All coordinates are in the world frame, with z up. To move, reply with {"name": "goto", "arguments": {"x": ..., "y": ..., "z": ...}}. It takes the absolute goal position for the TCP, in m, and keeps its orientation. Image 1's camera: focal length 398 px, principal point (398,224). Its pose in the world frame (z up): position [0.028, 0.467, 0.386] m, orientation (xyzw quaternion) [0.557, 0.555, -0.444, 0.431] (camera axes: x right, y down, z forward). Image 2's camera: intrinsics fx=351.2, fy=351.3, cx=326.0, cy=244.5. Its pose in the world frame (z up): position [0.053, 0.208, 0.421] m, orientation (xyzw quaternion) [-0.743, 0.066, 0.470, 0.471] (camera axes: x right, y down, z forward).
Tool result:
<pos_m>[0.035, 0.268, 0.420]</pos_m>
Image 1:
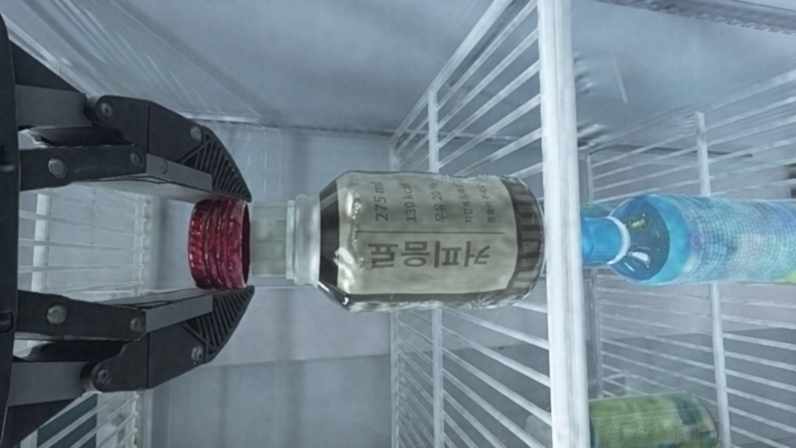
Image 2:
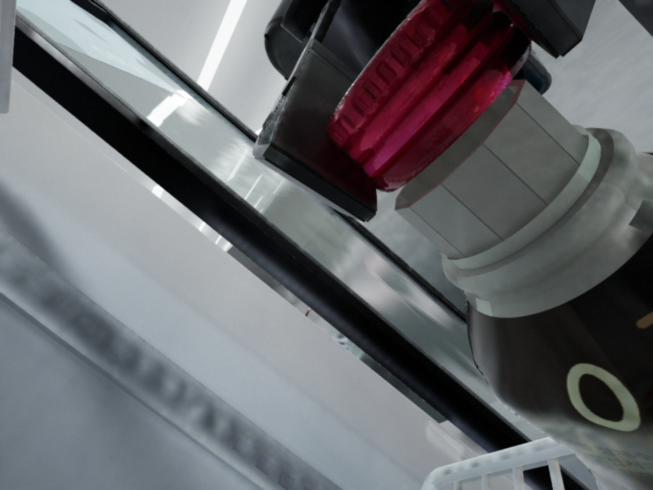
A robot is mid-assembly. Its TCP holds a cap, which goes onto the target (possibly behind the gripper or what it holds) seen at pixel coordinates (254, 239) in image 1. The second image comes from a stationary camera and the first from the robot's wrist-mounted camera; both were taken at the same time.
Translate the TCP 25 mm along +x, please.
{"name": "goto", "arguments": {"x": 0.060, "y": 0.268, "z": 0.420}}
